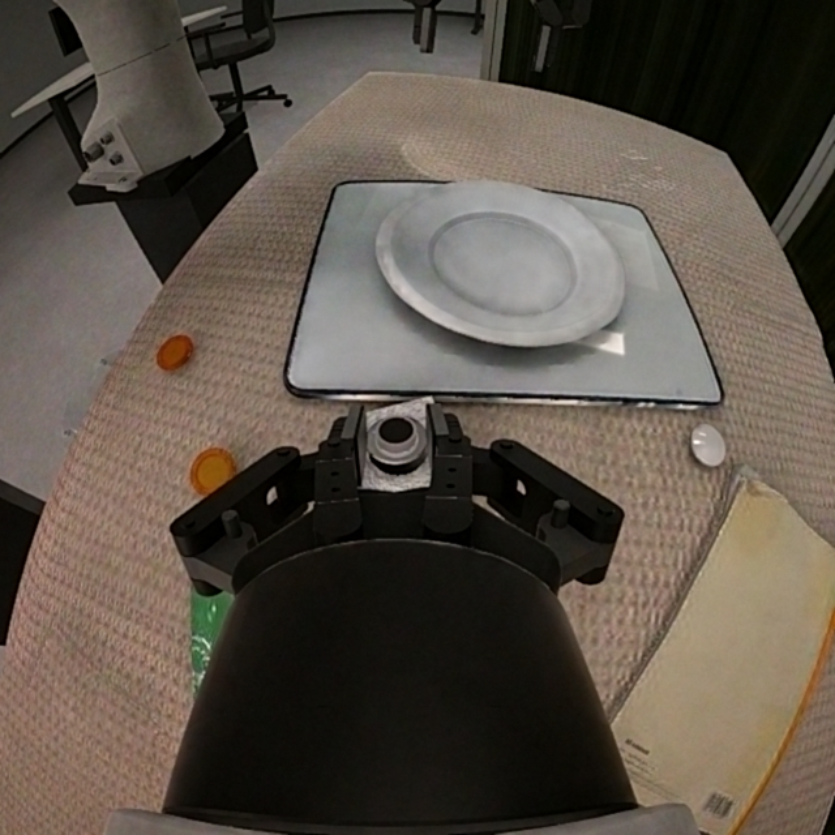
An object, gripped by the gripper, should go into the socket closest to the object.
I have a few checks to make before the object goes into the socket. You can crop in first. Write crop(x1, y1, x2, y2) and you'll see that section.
crop(320, 390, 460, 530)
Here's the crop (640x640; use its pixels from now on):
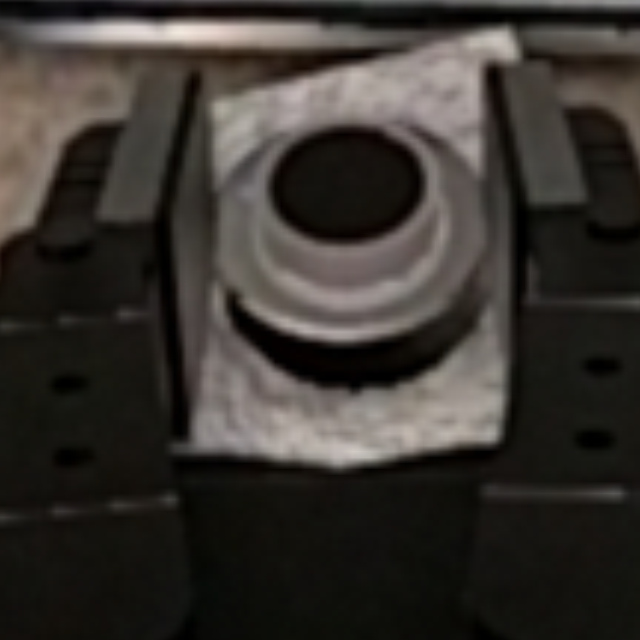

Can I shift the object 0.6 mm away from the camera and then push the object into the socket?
No. Tilt the object's upper end 17 degrees toward the camera, pivoting on its lower end. Then make that move, and guide it straight in.

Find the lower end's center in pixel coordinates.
(352, 251)

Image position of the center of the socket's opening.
(356, 257)

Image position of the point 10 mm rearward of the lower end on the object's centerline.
(347, 187)

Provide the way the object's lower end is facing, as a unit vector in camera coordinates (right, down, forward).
[0.02, 0.69, 0.72]

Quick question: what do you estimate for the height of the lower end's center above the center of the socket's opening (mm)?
3.0

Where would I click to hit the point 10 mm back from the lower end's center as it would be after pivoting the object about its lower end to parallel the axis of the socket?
(348, 212)

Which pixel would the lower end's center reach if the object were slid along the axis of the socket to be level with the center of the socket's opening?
(353, 262)
